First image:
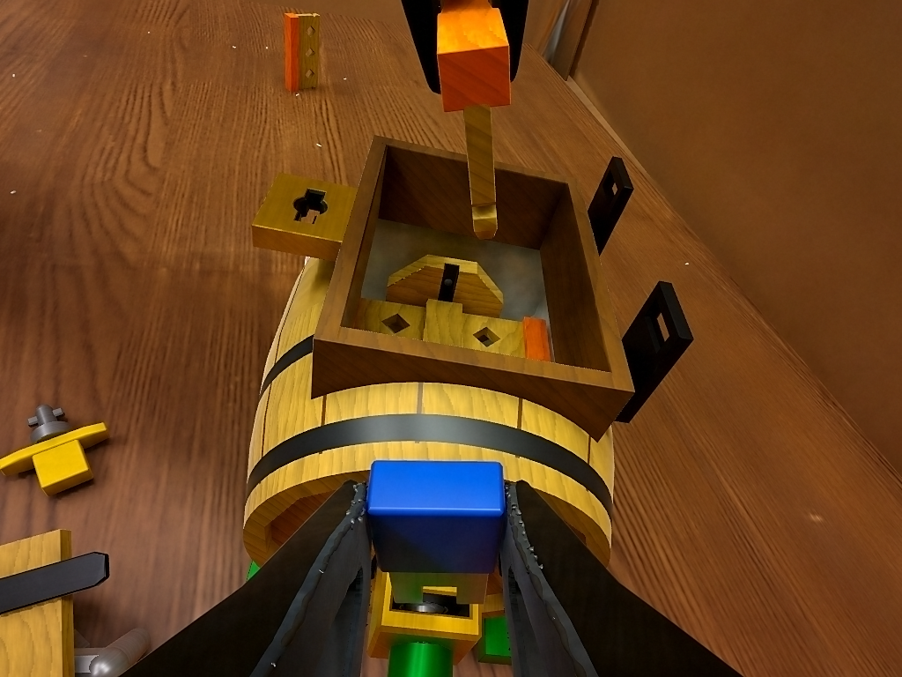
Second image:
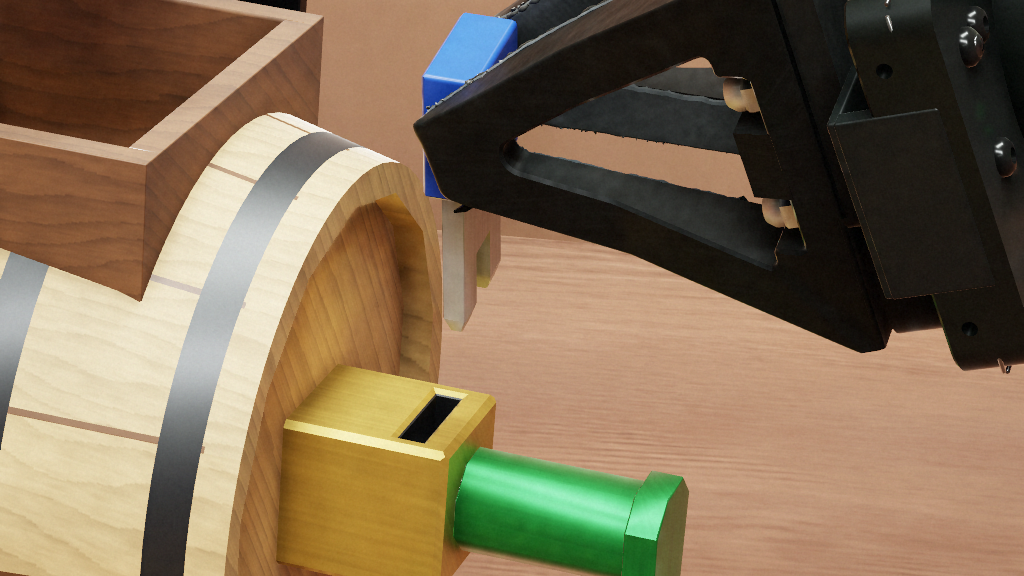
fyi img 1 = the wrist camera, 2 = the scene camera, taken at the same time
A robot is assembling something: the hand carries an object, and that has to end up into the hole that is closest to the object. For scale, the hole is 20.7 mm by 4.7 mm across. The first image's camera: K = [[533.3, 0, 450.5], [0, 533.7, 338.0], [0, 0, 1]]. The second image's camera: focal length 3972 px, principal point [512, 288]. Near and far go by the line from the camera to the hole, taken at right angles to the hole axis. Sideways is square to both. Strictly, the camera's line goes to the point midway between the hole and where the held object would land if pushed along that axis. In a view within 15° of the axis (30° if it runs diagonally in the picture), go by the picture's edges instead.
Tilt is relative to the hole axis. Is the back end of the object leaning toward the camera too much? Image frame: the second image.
Yes
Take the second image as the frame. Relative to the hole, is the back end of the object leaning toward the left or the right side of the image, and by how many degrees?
Toward the left side, 4.1 degrees
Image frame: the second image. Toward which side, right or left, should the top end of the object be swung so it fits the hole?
right
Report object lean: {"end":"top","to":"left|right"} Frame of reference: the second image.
{"end":"top","to":"left"}
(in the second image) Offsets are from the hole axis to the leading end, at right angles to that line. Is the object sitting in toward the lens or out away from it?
in
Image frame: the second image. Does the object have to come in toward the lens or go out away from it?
out
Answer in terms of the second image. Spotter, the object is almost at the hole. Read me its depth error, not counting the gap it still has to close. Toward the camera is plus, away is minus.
+4.0 mm
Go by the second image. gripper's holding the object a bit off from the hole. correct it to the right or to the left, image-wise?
to the left
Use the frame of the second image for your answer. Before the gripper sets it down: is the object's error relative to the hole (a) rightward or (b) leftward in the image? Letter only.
a
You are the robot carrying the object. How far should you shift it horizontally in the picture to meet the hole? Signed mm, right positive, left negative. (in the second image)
-5.9 mm
